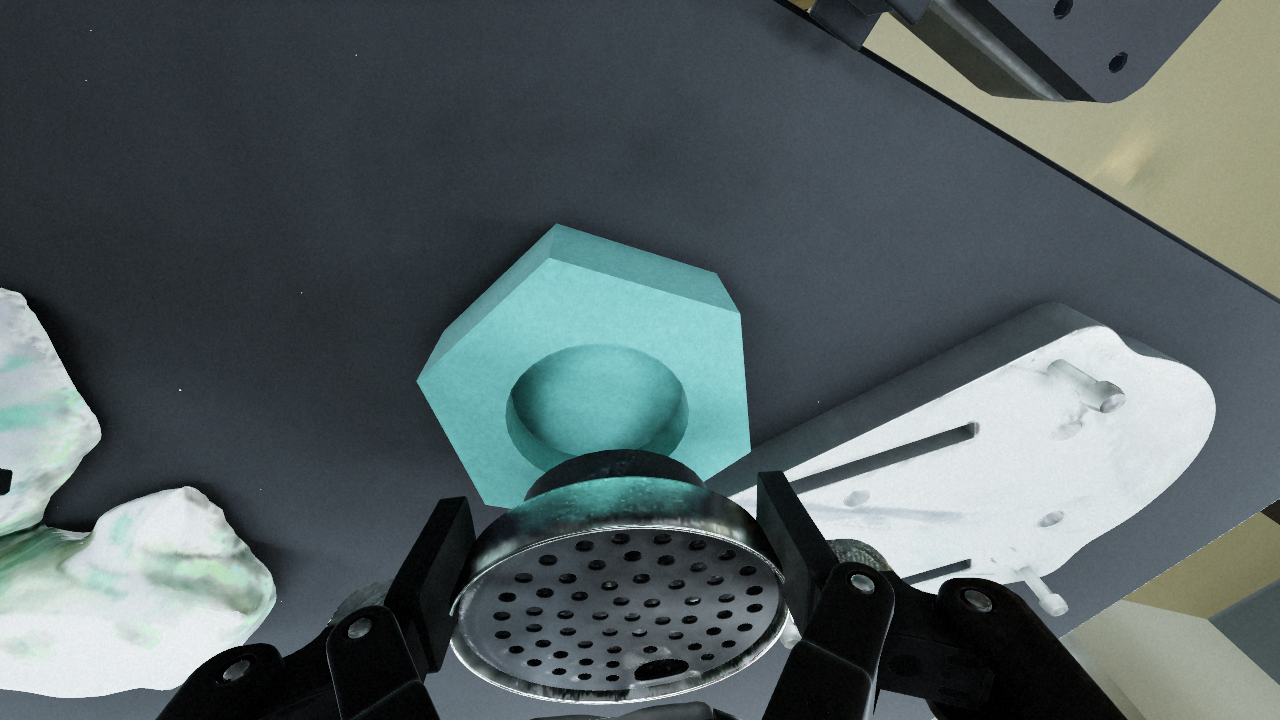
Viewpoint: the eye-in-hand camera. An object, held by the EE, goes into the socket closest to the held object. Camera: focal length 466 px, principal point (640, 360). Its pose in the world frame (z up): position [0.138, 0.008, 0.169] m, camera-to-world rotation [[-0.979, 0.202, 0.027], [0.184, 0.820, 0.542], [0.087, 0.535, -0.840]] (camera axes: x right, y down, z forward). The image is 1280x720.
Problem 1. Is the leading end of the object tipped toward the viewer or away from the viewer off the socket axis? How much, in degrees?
1.4 degrees toward
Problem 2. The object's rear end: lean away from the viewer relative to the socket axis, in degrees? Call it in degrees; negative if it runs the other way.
1.4
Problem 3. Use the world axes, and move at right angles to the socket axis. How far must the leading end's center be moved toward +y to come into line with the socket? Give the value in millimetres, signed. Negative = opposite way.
-15.1
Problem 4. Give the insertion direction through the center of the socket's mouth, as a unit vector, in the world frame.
[0.00, 0.00, -1.00]
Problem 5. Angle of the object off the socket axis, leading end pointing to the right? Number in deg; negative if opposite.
-0.2
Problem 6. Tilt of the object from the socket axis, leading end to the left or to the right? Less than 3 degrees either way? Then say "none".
none
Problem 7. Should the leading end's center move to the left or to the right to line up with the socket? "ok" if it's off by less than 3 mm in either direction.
Left
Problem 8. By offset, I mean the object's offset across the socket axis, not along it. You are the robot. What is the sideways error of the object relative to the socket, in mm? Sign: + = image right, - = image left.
+5.0 mm
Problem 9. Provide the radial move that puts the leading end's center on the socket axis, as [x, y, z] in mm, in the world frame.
[2.2, -15.1, 0.0]
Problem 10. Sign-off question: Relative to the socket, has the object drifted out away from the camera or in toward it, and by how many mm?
Out away from the camera, 14.4 mm
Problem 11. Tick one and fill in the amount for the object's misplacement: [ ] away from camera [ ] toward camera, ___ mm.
Away from camera, 14.4 mm
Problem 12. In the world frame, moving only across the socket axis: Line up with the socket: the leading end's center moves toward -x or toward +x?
+x
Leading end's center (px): (617, 515)
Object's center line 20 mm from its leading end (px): (620, 572)
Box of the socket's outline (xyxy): [505, 344, 689, 483]
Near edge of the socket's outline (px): (595, 341)
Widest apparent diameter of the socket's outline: 184 px
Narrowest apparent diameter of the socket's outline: 140 px
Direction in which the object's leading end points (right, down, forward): [-0.09, -0.56, 0.83]
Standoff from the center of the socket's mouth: 31.7 mm
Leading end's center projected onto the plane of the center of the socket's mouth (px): (613, 448)
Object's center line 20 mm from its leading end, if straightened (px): (620, 571)
